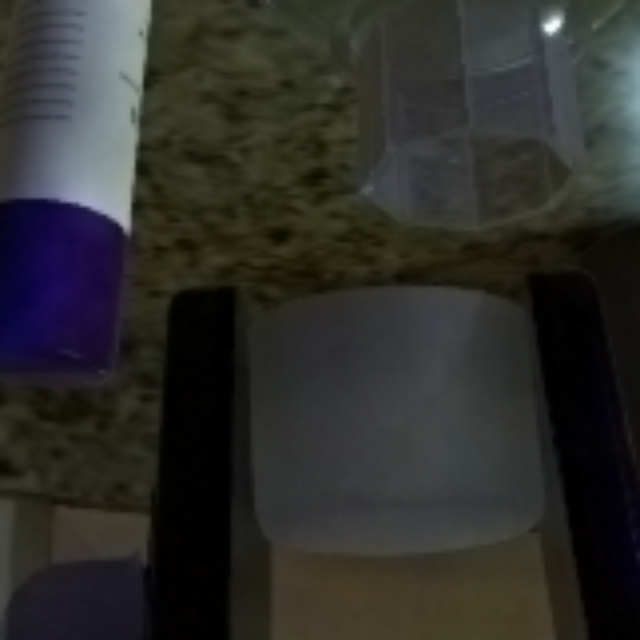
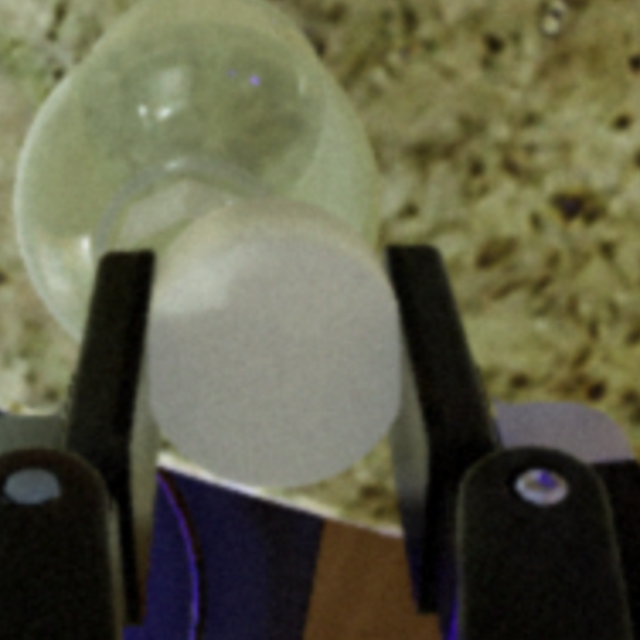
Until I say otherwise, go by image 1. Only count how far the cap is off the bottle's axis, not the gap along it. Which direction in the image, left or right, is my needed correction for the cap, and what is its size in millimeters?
Right, 9.3 mm
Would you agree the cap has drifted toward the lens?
No
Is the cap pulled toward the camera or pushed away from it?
pushed
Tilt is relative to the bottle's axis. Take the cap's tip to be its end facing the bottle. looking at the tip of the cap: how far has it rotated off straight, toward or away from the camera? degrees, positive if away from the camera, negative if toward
-2°
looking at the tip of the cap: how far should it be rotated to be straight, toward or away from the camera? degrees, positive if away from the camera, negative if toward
+2°
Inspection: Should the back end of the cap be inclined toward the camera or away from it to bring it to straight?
The back end should be inclined 2° toward the camera.
